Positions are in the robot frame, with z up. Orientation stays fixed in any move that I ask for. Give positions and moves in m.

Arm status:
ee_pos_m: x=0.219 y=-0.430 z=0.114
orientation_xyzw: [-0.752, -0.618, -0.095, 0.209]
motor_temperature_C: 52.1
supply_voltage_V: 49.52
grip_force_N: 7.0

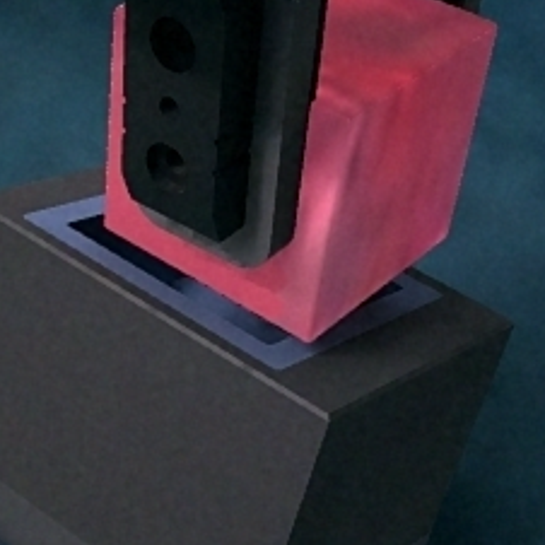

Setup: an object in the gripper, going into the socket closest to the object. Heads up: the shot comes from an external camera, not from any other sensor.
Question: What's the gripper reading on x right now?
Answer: 0.219 m
